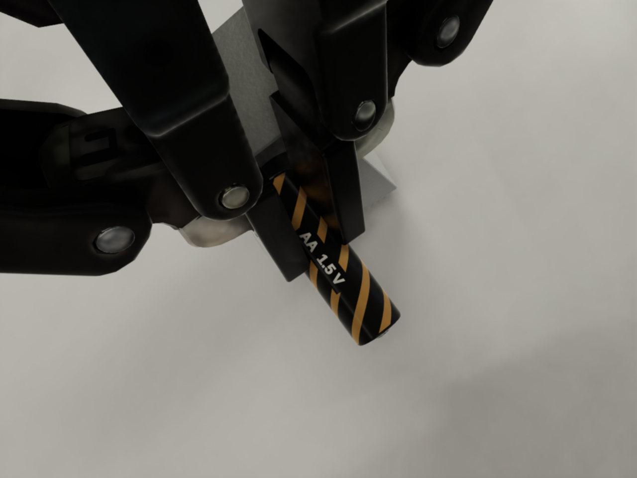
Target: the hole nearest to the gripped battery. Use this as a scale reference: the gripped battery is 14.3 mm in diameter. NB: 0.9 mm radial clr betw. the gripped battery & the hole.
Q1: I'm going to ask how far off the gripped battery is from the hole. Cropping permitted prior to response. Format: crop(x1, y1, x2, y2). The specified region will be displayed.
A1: crop(150, 110, 410, 370)
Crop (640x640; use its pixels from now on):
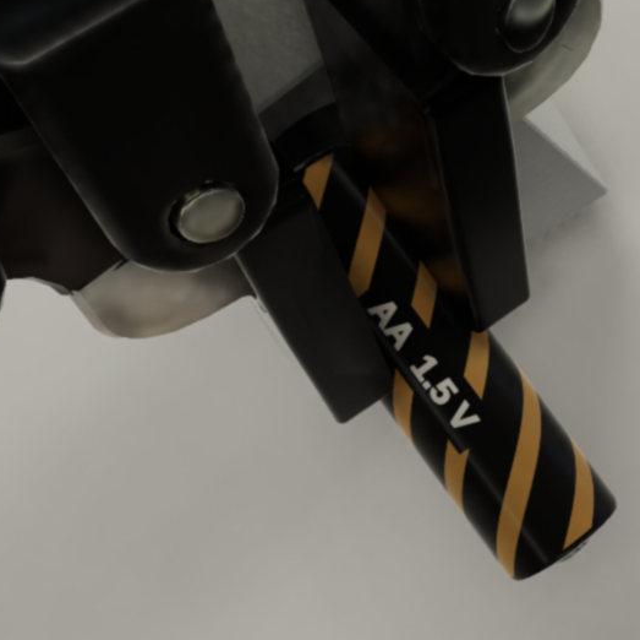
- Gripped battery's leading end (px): (299, 181)
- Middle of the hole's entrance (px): (325, 141)
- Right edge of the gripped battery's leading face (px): (351, 142)
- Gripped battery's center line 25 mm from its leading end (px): (434, 364)
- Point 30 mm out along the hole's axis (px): (455, 372)
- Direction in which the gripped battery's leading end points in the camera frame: [-0.60, -0.80, 0.06]
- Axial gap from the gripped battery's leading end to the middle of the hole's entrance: 3 mm
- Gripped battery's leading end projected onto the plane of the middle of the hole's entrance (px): (286, 158)
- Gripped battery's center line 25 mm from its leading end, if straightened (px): (406, 377)
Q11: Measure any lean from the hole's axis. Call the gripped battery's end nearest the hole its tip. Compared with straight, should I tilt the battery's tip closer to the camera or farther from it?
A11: Farther from the camera.
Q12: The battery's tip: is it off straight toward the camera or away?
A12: Toward, by 11°.
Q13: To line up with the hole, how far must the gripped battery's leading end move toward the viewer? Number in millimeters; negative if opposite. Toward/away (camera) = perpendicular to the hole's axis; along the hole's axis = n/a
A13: -1
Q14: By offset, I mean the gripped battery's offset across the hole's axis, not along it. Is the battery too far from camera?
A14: No
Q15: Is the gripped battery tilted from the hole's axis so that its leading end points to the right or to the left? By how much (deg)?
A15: 7° left
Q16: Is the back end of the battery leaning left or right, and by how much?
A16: Right, 7°
